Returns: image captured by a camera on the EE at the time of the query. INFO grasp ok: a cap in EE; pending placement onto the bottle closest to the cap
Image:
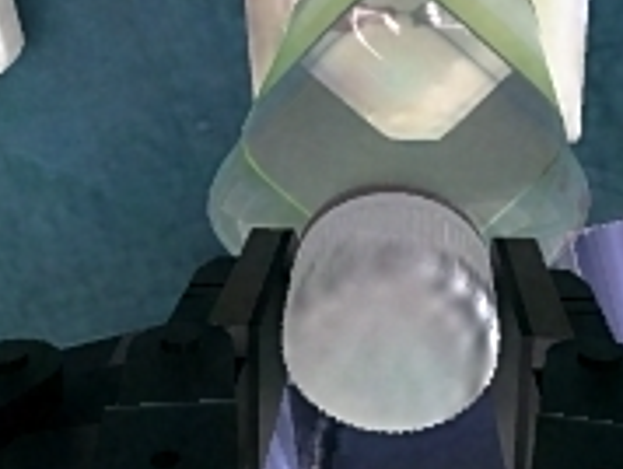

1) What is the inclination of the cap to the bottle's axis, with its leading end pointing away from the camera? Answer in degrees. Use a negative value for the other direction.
-2
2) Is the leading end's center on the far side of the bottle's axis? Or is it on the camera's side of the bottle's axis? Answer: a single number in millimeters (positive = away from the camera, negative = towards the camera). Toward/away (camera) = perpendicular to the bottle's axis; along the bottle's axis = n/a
-0.5
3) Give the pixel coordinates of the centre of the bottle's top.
(390, 271)
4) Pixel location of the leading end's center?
(392, 278)
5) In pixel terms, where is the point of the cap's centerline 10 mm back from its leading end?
(390, 317)
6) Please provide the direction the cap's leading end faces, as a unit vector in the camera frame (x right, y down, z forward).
[0.04, -0.36, 0.93]
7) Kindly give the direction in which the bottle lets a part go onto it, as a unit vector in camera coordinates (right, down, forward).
[0.06, -0.34, 0.94]
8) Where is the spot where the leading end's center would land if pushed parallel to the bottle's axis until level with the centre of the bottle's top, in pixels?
(393, 269)
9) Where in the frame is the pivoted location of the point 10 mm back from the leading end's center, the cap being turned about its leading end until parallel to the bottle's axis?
(389, 316)
